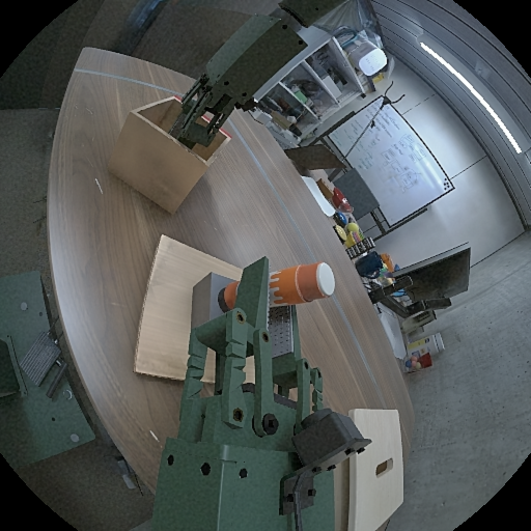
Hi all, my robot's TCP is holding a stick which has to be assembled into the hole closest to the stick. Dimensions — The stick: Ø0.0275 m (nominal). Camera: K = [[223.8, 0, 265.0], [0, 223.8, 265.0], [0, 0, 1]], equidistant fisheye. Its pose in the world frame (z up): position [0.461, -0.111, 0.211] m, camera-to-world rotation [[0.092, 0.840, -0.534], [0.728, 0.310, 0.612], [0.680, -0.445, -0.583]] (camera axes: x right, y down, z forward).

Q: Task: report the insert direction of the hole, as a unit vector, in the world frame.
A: [0.00, 0.00, -1.00]

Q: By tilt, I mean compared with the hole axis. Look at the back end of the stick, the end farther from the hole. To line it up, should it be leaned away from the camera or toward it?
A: Away

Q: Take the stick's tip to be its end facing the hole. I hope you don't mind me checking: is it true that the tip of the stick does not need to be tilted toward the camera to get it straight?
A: No
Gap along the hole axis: 6 mm
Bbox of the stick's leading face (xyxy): [223, 282, 246, 311]
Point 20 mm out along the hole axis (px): (244, 294)
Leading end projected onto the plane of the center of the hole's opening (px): (232, 298)
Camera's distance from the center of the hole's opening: 21.3 cm

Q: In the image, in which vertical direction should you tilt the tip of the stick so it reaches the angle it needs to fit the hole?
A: Down

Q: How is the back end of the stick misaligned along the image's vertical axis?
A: Tilted down

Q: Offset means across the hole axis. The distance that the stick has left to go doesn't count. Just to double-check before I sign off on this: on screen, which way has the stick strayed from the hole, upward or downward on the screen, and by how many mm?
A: Upward, 3 mm

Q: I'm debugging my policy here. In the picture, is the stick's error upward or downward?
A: Upward
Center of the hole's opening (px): (231, 302)
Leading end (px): (235, 296)

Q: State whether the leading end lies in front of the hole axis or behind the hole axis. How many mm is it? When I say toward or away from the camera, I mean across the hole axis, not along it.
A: Behind, 3 mm
